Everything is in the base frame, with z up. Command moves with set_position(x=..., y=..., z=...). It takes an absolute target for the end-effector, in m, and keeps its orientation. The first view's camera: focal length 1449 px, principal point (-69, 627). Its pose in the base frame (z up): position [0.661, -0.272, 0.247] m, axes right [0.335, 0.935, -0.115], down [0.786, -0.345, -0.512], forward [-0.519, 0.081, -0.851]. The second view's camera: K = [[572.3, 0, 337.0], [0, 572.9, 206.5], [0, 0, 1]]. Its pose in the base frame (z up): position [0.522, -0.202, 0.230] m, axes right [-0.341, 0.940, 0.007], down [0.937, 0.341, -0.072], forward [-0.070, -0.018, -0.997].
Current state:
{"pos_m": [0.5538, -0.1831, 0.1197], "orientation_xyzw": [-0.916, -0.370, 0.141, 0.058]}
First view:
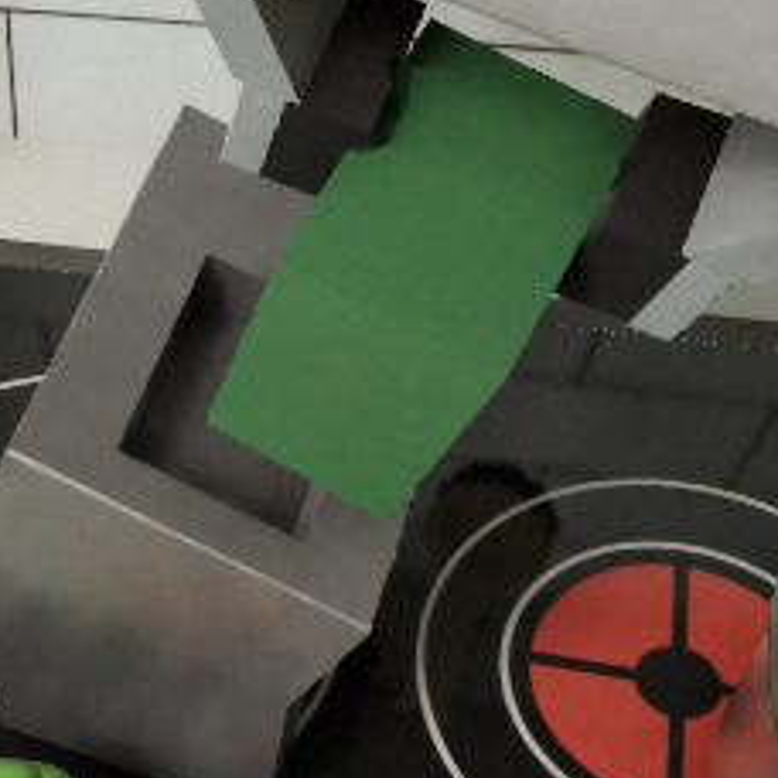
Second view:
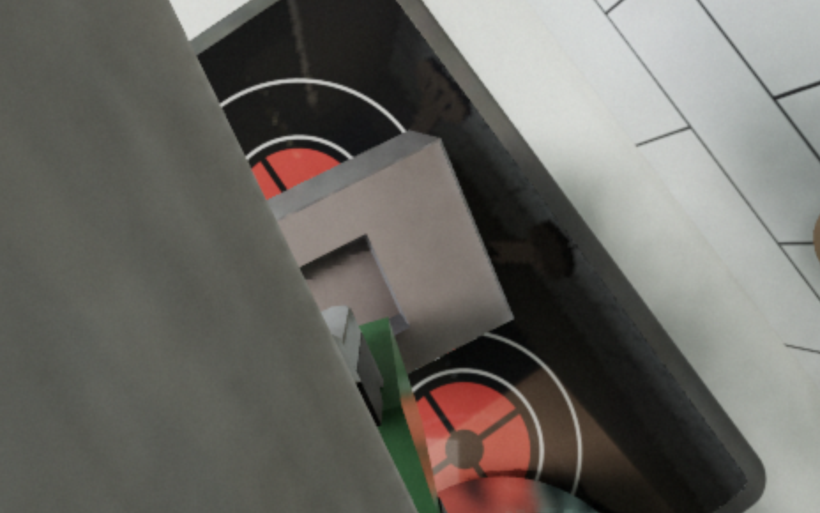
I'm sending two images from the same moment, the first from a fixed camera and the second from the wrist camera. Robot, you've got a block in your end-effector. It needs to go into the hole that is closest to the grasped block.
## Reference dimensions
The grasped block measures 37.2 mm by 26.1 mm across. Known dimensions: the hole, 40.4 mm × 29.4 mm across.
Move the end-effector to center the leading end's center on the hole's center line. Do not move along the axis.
set_position(x=0.5445, y=-0.1851, z=0.1222)
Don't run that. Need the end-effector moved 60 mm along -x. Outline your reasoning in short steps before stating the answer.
Now at [0.5538, -0.1831, 0.1197]
Move by [-0.0600, 0.0000, 0.0000]
x: 0.5538 - 0.0600 = 0.4938
y: -0.1831 + 0.0000 = -0.1831
z: 0.1197 + 0.0000 = 0.1197
Final answer: set_position(x=0.4938, y=-0.1831, z=0.1197)
